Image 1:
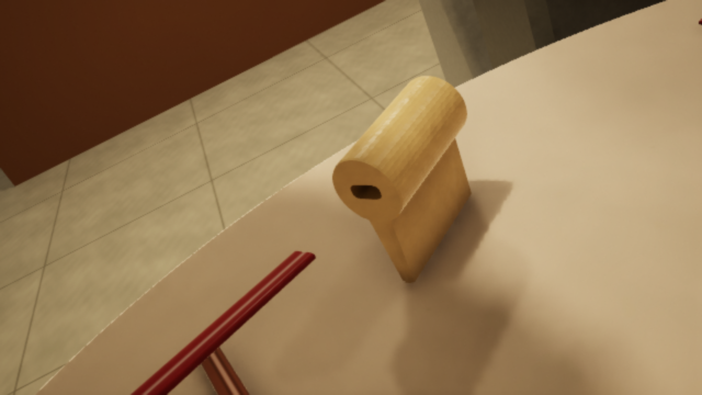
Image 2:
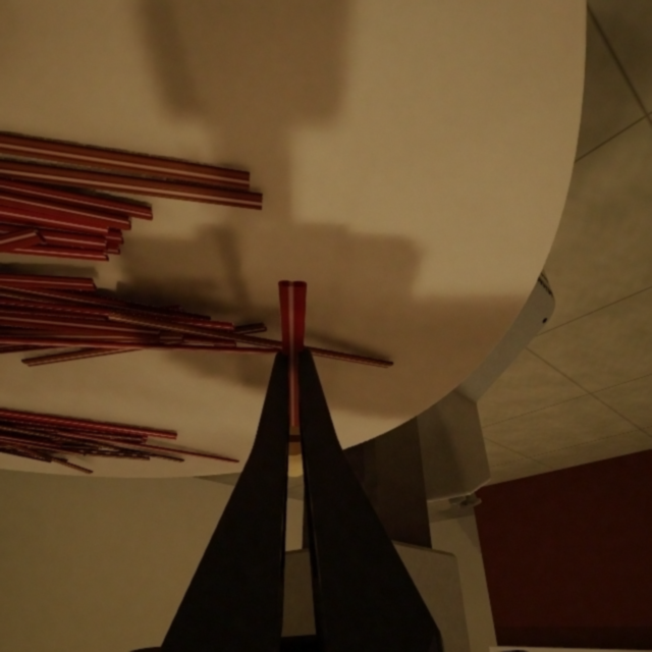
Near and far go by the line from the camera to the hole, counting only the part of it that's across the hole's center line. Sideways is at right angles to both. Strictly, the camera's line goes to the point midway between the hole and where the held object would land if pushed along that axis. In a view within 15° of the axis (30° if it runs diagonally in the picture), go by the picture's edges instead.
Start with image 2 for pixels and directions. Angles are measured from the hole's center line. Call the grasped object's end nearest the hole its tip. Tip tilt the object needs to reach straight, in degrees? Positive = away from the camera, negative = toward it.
-9°

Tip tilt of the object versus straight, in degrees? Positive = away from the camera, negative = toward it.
+9°

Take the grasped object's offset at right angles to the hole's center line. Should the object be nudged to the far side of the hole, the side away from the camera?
Yes
